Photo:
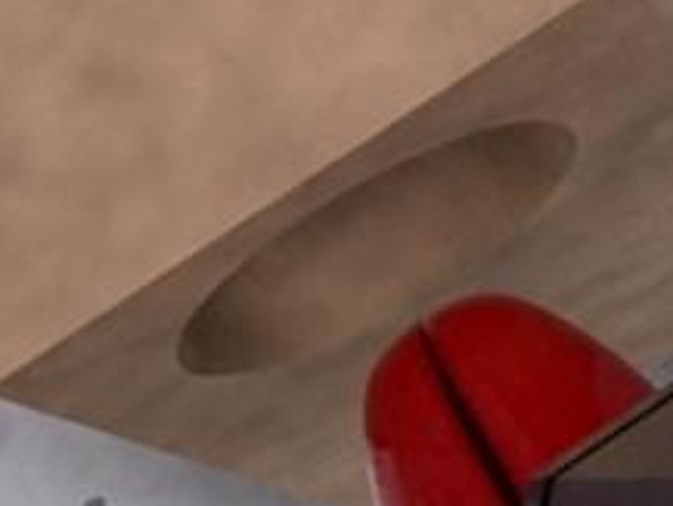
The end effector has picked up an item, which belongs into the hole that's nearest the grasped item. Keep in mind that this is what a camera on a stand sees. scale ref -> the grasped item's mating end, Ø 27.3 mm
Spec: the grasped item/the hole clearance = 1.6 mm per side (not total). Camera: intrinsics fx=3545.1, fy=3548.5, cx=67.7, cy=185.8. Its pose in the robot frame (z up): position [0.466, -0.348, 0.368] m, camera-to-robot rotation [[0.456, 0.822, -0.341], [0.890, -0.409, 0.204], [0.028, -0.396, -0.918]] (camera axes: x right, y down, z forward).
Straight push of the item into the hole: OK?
No. Swing the item's rear end 2.5 deg left and 10.7 deg closer to the camera, pivoting on its leading end. Then guide it straight in.
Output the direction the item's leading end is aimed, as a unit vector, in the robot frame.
[-0.98, -0.09, 0.17]
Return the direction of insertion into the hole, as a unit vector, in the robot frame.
[-1.00, 0.00, 0.00]
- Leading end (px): (422, 317)
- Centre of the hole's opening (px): (377, 252)
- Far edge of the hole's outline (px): (408, 305)
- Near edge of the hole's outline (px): (342, 192)
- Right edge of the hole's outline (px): (576, 136)
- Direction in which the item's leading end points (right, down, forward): [-0.53, -0.83, 0.16]
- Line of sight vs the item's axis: 85.5 deg
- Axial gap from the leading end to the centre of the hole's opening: 5.5 mm
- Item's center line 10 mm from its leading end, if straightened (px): (497, 445)
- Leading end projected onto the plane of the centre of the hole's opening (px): (382, 249)
